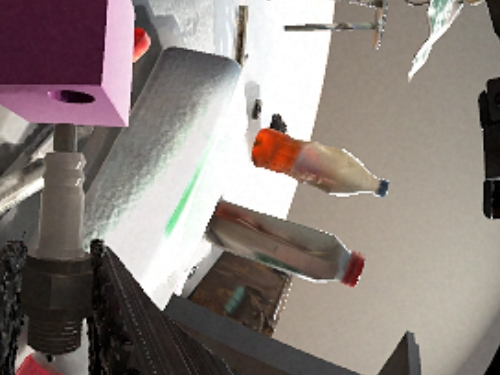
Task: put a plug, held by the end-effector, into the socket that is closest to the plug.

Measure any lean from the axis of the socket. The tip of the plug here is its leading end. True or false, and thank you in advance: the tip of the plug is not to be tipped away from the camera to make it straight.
False
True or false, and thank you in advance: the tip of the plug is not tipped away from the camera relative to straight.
True
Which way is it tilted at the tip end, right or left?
left
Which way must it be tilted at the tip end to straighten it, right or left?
right
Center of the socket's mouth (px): (71, 97)
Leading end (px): (65, 124)
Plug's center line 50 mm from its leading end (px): (55, 320)
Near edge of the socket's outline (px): (72, 90)
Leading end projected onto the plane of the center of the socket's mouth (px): (69, 95)
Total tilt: 7°
